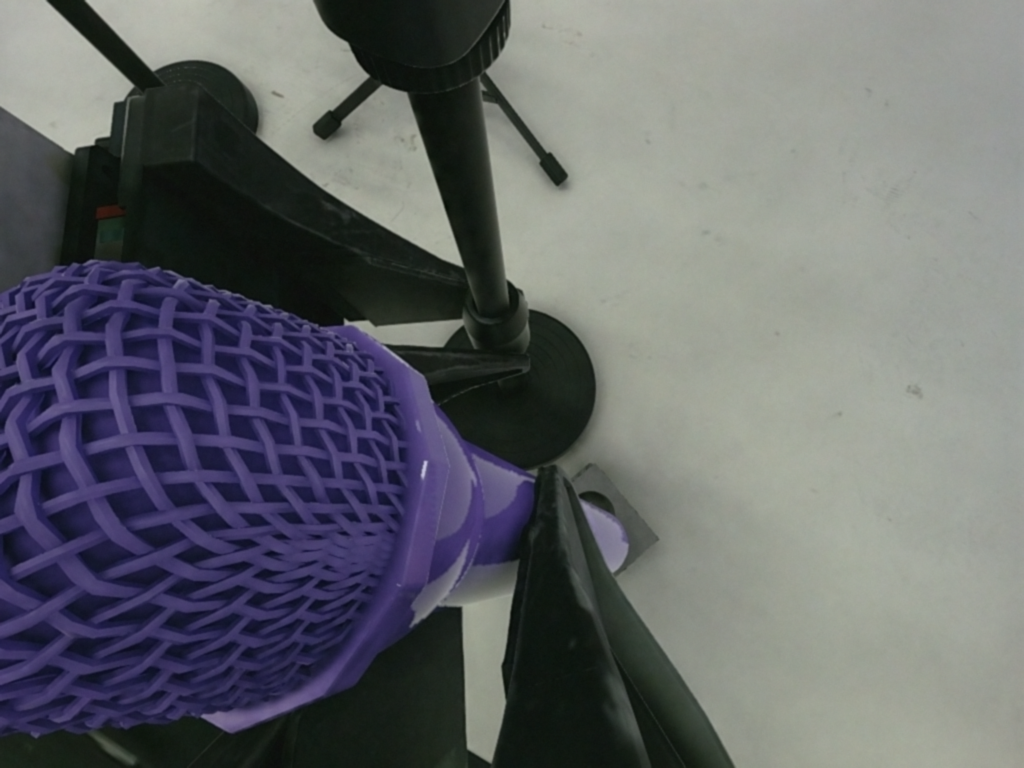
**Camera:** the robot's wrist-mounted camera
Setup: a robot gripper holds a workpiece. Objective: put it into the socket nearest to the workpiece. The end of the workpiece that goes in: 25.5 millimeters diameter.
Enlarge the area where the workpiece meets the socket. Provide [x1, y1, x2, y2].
[530, 470, 690, 630]
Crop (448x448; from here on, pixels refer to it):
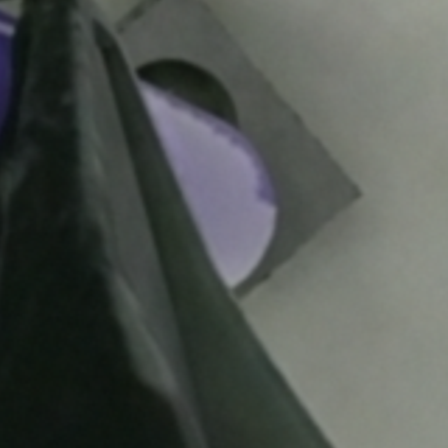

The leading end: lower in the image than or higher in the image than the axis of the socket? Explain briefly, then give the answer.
Leading end at (209, 205), socket at (172, 126)
Gap along the axis ≈ 12.2 mm
Pushed straight in, it lands at (200, 196)
Its miss has a component of 69.9 px toward the bottom of the picture
Scale that way ≈ 5.16 px/mm
Offset = 69.9 / 5.16 = 13.5 mm
Final answer: lower

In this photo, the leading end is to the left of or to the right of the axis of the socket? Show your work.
Leading end at (209, 205), socket at (172, 126)
Gap along the axis ≈ 12.2 mm
Pushed straight in, it lands at (200, 196)
Its miss has a component of 24.5 px to the right
Scale that way ≈ 4.96 px/mm
Offset = 24.5 / 4.96 = 4.9 mm
Final answer: right

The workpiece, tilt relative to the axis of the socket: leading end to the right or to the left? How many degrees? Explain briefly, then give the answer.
Leading end at (209, 205)
10 mm back along its center line: (197, 203)
If it were straight, that would be at (218, 213)
The difference has a component of 19.4 px to the left
At about 5.47 px/mm, that's 19.4 / 5.47 = 3.5 mm
Its rear end leans asin(3.5 / 10) = 20° that way, so its leading end points to the right
Final answer: right, 20 degrees
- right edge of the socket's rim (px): (239, 126)
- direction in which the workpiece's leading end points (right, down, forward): [0.40, 0.35, 0.85]
